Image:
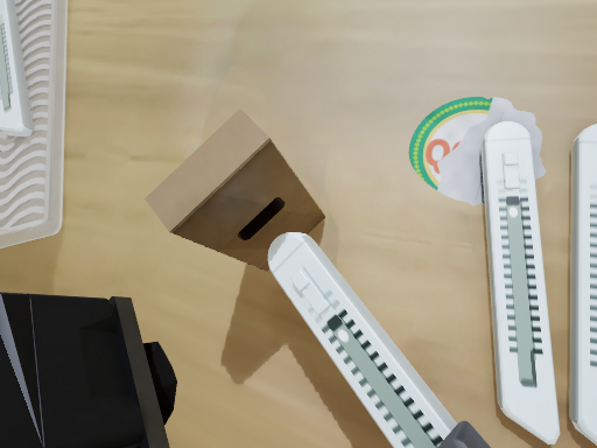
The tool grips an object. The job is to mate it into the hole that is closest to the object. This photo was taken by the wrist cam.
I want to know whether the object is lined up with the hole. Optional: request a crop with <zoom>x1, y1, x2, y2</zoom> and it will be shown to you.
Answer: <zoom>130, 170, 400, 440</zoom>
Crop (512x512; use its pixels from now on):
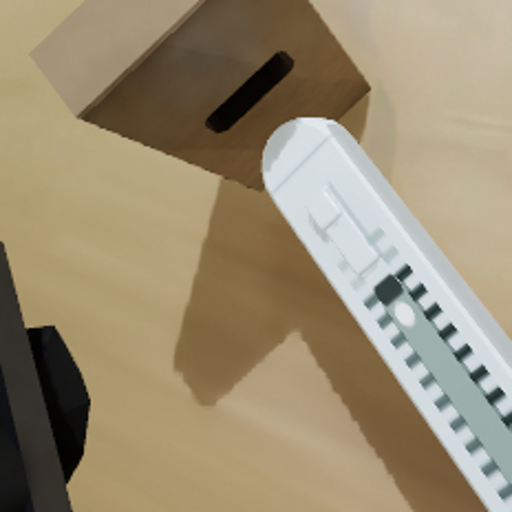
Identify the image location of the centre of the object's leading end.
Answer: [284, 129]
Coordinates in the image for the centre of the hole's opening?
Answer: [250, 93]
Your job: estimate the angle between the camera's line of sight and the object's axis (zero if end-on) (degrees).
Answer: 68 degrees
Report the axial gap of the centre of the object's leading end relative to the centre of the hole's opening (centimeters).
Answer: 1.08 cm
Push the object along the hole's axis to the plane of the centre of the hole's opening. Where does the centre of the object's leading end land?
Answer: [257, 98]
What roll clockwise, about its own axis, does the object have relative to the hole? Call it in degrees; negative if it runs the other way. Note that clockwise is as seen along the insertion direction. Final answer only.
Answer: -18
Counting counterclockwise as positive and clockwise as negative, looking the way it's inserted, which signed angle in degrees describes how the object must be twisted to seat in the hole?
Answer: -18°
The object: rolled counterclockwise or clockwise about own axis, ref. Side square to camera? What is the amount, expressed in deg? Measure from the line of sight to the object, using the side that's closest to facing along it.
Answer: counterclockwise, 24 degrees
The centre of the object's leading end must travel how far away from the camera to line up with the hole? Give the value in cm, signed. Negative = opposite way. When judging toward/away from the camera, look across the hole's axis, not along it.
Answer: -0.49
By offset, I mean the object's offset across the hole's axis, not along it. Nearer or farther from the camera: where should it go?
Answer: nearer
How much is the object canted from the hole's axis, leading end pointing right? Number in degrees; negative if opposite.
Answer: 5
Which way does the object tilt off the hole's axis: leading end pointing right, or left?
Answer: right
